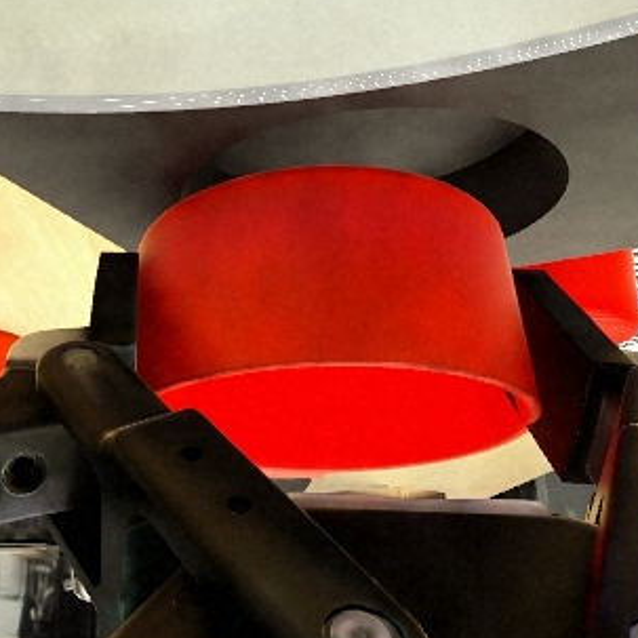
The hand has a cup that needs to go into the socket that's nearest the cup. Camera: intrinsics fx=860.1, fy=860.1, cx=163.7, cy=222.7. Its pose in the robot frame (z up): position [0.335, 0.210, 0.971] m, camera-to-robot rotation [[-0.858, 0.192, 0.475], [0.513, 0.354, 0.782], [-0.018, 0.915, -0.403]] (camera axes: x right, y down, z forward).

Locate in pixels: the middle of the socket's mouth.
[365, 205]
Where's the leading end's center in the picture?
[313, 251]
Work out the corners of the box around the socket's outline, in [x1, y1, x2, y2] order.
[179, 107, 568, 270]
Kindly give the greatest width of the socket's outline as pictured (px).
389
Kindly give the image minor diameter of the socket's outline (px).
159
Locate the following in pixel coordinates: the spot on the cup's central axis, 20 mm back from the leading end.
[319, 347]
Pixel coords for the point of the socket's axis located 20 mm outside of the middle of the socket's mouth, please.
[373, 297]
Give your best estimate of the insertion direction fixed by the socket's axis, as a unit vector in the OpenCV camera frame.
[0.02, -0.92, 0.40]
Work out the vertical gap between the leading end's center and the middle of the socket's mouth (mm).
11
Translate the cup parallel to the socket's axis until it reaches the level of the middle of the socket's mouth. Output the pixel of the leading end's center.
[310, 201]
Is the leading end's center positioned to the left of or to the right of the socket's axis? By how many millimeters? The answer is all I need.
11 mm left
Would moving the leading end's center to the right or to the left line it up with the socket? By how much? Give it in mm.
11 mm right
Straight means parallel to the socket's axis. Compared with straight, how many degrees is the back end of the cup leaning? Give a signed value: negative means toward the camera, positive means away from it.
-4°
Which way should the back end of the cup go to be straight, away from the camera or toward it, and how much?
Away from the camera, 4 degrees.
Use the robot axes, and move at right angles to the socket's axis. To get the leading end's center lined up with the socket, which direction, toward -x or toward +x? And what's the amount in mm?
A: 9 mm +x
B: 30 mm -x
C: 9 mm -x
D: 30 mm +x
C
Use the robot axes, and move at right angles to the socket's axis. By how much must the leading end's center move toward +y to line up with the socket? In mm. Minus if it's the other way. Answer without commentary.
7
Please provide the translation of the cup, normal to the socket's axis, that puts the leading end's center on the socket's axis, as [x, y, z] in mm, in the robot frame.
[-9.1, 7.3, 0.0]
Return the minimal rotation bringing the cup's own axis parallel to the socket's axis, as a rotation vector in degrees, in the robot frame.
[-4, 2, 0]
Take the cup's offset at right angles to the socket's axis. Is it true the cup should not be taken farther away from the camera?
No
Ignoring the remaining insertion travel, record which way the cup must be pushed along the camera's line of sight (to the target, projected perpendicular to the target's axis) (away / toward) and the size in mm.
Away, 4 mm
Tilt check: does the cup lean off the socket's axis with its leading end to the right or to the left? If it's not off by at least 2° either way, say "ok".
ok
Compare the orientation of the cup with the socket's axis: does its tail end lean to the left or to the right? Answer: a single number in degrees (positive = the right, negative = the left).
0
